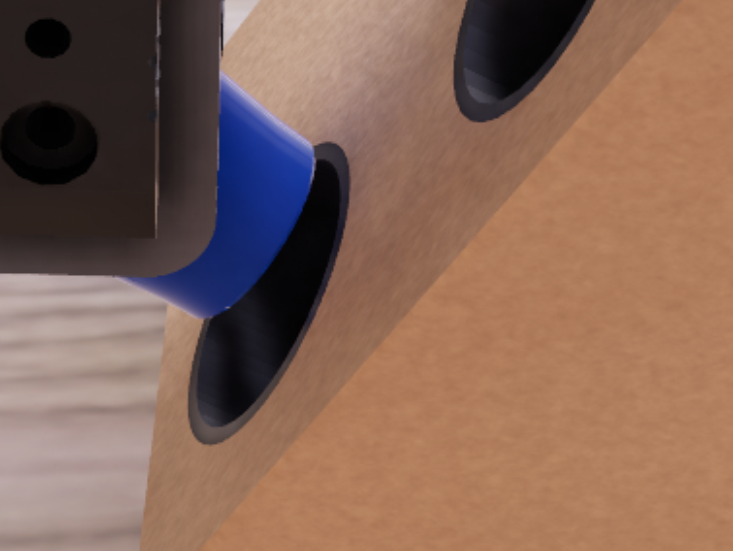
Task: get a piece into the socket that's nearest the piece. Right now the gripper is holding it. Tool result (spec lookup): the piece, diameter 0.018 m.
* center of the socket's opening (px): (267, 292)
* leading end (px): (254, 230)
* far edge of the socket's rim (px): (227, 274)
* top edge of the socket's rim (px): (326, 160)
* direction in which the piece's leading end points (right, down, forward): [0.80, 0.51, 0.31]
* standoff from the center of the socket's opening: 2.7 mm
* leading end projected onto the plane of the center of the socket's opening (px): (286, 245)

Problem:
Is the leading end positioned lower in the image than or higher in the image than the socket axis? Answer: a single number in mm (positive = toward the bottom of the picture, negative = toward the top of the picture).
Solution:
-3.7

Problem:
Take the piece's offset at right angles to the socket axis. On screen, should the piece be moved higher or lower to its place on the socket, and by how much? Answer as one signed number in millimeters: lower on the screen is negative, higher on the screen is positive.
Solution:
-3.7 mm

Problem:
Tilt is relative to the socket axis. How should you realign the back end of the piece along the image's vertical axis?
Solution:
Tilt it down

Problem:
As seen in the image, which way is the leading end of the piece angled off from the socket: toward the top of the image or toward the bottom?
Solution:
bottom
